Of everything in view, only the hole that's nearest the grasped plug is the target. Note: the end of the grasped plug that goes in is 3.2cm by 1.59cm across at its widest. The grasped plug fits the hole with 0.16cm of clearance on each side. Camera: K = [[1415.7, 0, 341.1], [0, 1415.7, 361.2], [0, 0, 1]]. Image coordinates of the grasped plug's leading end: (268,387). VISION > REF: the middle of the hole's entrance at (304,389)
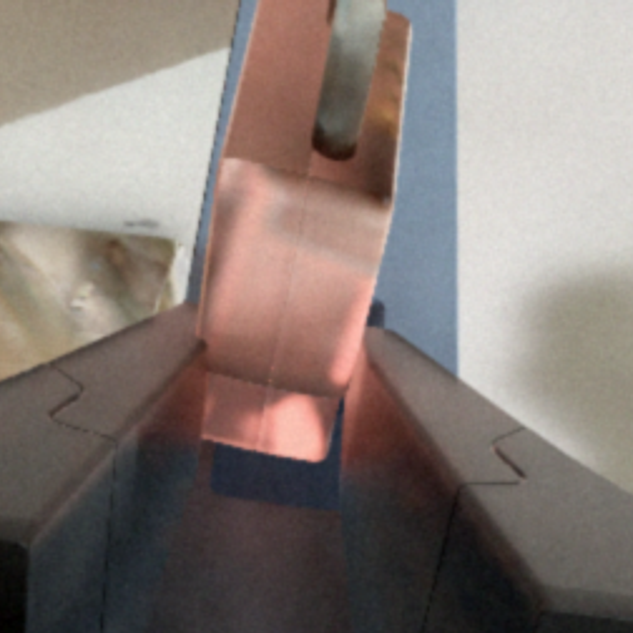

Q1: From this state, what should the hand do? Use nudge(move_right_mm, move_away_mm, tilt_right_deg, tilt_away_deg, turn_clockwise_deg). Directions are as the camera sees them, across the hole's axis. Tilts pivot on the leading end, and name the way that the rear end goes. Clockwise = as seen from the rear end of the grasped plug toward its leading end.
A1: nudge(4.1, 5.2, 0, 0, -2)

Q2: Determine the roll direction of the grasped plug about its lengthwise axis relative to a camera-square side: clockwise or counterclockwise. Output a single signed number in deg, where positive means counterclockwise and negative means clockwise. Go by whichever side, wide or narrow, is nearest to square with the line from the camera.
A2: 1

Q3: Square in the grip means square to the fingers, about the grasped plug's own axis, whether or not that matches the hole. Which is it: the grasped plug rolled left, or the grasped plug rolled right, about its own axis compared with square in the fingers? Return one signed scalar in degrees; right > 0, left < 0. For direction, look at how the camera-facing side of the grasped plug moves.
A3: -2
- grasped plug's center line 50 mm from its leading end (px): (343,20)
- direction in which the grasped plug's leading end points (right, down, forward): [-0.17, 0.67, 0.72]
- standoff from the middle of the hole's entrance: 4.8 mm
